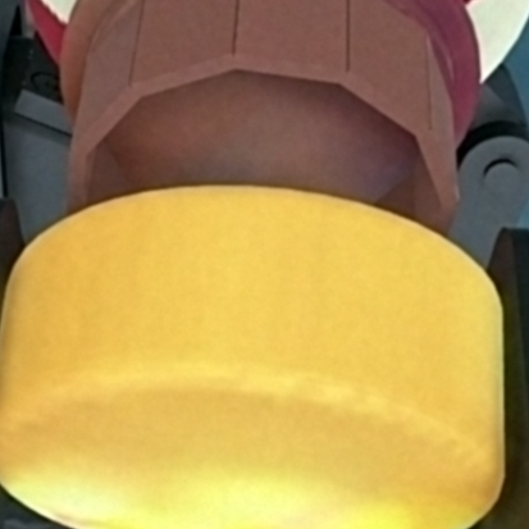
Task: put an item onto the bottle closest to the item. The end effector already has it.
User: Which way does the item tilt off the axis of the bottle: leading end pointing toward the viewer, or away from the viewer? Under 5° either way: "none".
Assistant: Toward
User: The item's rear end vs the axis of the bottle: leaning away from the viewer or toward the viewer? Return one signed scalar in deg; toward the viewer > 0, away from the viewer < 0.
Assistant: -14
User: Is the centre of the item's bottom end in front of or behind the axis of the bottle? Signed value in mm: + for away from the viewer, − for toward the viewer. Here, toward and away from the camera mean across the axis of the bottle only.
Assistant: -0.4
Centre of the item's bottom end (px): [256, 300]
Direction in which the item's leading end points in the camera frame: [0.08, -0.91, 0.42]
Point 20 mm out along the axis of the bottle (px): [241, 406]
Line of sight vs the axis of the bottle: 45°
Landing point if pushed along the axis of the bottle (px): [263, 215]
